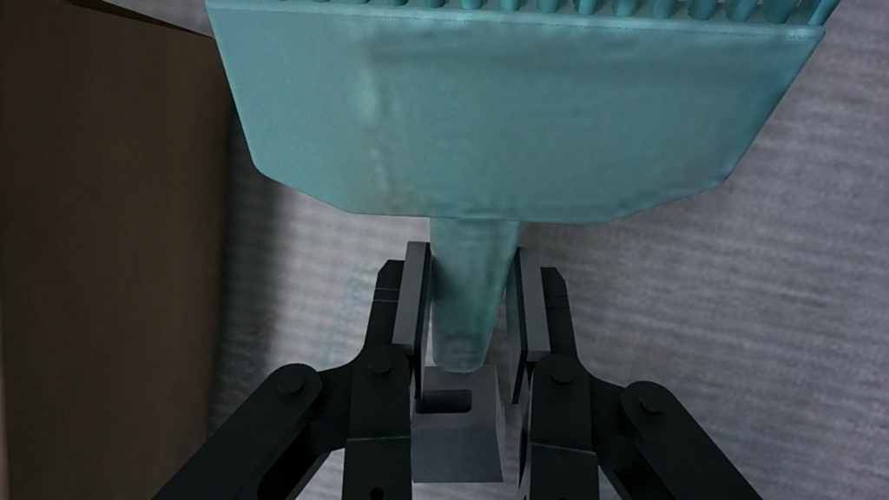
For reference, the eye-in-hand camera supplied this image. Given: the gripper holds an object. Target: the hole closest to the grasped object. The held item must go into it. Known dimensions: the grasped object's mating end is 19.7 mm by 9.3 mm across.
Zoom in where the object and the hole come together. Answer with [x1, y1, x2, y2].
[270, 160, 610, 500]
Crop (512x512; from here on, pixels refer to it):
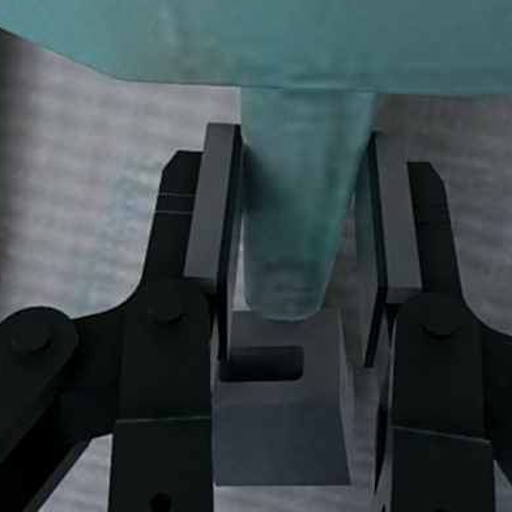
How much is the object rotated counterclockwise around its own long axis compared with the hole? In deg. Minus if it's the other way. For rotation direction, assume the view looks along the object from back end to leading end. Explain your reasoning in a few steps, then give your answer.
Across its leading end, its midline runs from [260, 303] to [304, 306]
Matched to the hole, that would run from [260, 303] to [304, 307]
So it's rolled about 1° counterclockwise
=> 1
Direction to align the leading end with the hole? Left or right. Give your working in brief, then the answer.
Leading end at [282, 305], hole at [261, 363]
Gap along the axis ≈ 14.9 mm
Pushed straight in, it lands at [289, 345]
Its miss has a component of 31.7 px right
Scale that way ≈ 4.12 px/mm
Offset = 31.7 / 4.12 = 7.7 mm
=> left
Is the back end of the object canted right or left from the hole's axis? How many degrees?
right, 8°
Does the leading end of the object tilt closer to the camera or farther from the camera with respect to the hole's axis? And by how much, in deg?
farther, 14°
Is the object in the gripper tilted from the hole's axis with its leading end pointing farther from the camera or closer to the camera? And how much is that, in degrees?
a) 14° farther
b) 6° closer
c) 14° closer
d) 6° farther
a
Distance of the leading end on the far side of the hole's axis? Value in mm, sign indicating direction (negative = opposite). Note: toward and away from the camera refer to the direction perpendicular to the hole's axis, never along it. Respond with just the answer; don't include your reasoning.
3.6
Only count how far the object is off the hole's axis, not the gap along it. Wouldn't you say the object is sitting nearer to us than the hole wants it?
No
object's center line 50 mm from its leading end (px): [298, 177]
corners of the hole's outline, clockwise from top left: [221, 347], [304, 345], [303, 380], [216, 382]
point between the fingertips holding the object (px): [301, 187]
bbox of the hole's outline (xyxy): [216, 345, 304, 382]
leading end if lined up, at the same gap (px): [252, 323]
